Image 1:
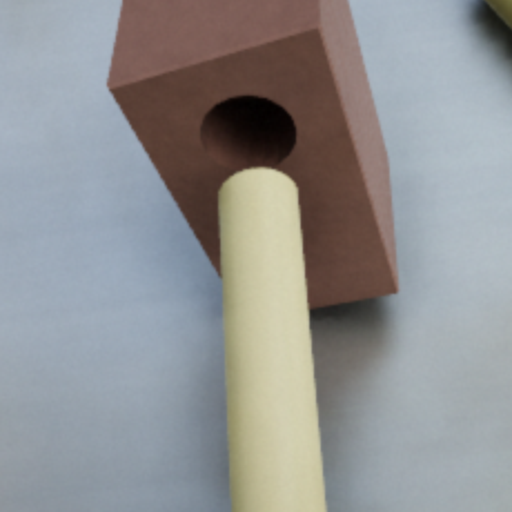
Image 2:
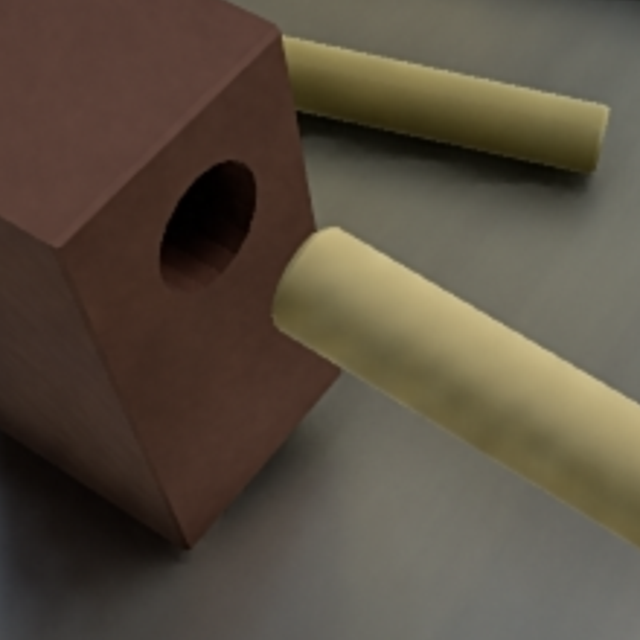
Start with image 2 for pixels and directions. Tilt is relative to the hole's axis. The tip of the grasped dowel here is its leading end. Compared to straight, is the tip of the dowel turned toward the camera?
Yes
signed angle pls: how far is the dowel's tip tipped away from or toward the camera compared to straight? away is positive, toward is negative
-8°
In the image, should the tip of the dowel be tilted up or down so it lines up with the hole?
down
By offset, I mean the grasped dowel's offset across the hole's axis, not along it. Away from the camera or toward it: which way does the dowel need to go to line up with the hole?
toward
